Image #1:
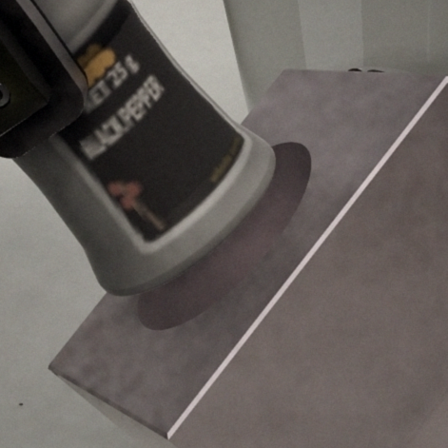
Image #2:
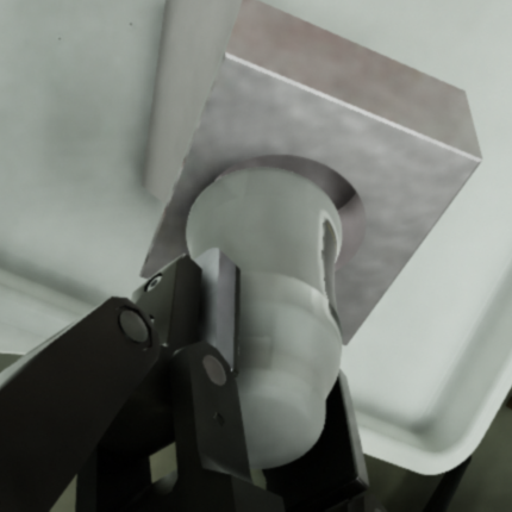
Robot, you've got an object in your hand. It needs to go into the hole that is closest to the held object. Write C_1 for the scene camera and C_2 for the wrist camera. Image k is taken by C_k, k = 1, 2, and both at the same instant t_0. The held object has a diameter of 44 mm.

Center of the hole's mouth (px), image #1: (222, 234)
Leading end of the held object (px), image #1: (189, 221)
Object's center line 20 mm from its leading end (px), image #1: (127, 148)
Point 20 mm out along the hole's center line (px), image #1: (151, 171)
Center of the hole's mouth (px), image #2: (283, 223)
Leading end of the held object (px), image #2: (264, 233)
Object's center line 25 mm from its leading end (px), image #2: (261, 288)
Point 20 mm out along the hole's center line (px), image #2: (277, 270)
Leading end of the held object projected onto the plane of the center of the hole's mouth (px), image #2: (266, 221)
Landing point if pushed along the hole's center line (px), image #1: (208, 238)

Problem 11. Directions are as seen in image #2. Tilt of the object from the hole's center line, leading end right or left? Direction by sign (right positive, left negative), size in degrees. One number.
-3.7

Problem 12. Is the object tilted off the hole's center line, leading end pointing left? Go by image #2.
Yes

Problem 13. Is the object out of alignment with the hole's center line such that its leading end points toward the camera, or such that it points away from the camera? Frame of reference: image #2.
Away

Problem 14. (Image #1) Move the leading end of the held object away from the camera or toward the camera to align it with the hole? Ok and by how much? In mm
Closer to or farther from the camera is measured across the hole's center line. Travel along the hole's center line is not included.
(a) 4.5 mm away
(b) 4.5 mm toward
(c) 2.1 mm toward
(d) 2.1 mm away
b
